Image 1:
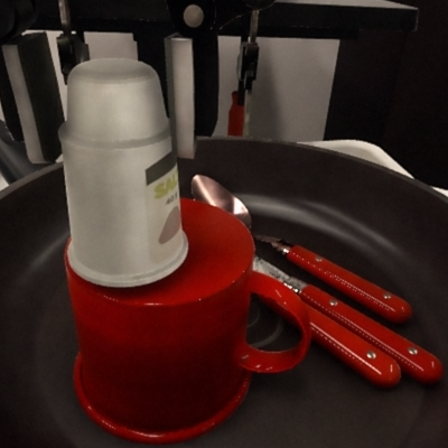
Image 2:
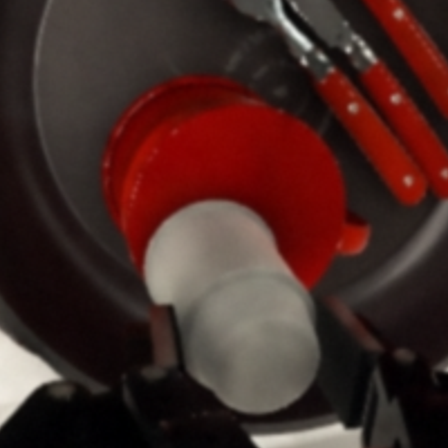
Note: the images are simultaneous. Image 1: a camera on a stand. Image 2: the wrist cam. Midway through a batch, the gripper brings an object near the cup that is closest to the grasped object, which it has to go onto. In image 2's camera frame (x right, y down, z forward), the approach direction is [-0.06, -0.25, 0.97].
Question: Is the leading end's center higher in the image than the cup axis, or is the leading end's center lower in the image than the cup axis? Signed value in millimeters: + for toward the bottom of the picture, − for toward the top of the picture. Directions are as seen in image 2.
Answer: 14
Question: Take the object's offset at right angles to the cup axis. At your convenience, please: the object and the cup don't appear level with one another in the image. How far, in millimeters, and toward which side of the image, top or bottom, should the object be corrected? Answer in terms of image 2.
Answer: Toward the top, 14 mm
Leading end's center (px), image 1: (129, 249)
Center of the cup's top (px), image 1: (162, 241)
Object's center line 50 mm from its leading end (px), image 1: (118, 130)
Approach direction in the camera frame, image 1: [-0.05, 0.85, 0.52]
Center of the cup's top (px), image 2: (241, 220)
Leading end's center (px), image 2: (211, 264)
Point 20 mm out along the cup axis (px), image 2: (257, 238)
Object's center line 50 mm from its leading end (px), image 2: (248, 332)
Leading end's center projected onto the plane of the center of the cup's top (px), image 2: (208, 259)
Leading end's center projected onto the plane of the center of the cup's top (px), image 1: (130, 260)
